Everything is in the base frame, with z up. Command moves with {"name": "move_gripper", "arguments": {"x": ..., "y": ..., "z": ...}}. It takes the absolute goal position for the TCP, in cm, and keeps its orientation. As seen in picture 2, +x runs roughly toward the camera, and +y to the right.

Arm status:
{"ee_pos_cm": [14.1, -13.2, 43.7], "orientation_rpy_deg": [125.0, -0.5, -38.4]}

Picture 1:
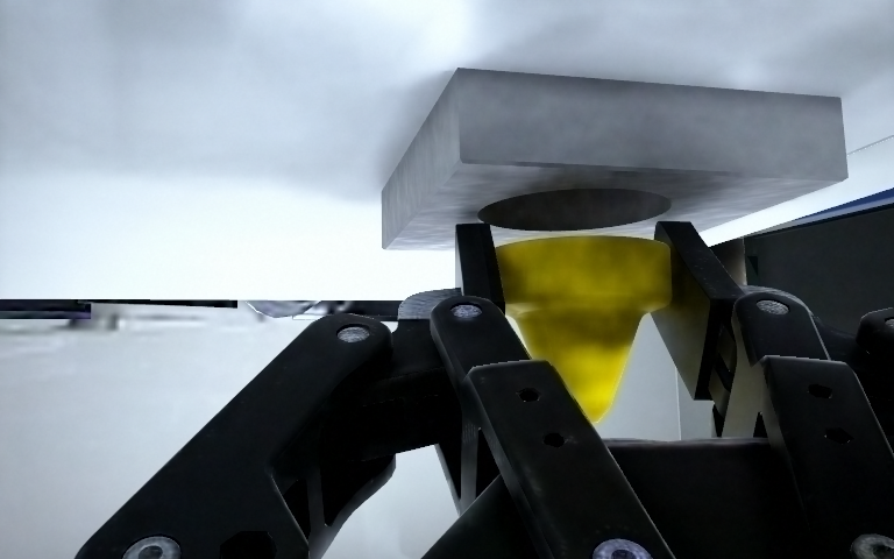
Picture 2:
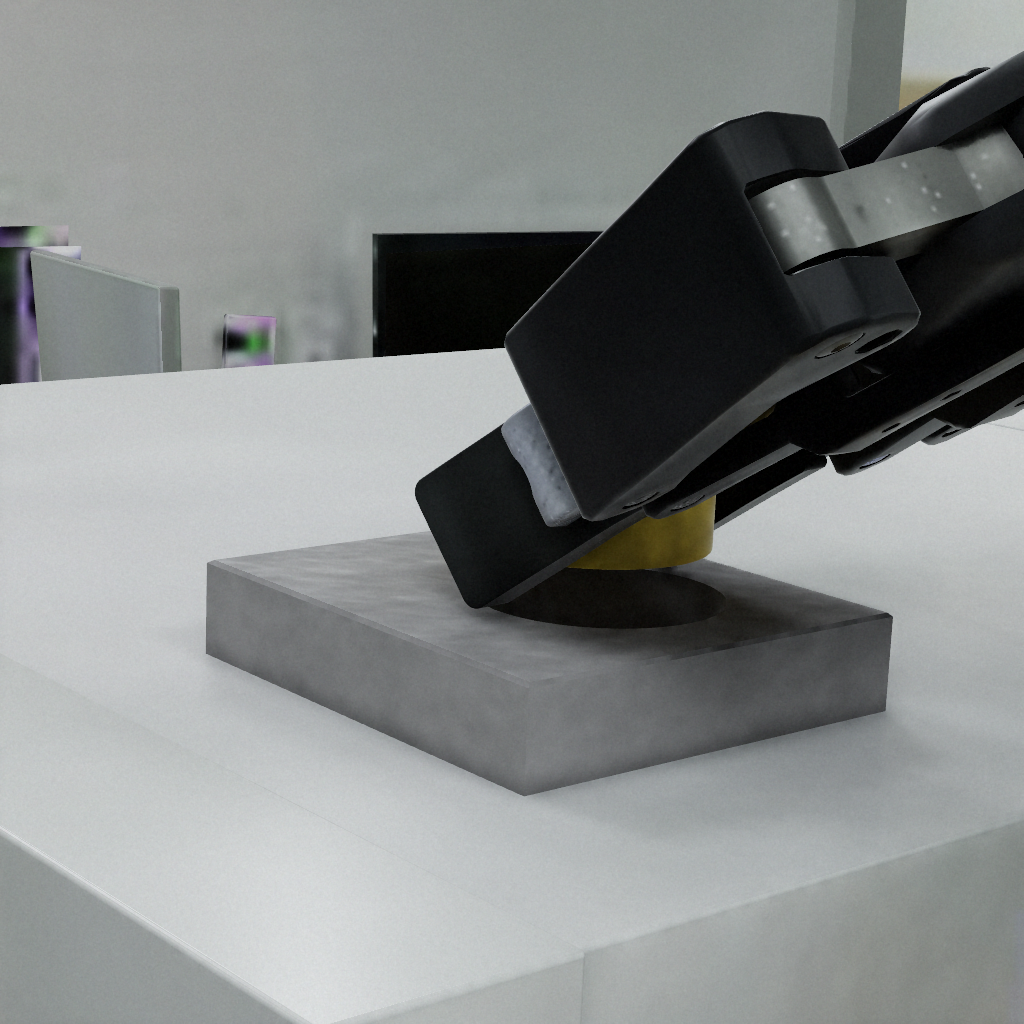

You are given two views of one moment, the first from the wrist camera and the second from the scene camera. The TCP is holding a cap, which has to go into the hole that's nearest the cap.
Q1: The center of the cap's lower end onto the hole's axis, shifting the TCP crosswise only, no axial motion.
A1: {"name": "move_gripper", "arguments": {"x": 14.2, "y": -13.0, "z": 43.7}}
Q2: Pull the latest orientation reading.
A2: [125.0, -0.5, -38.4]
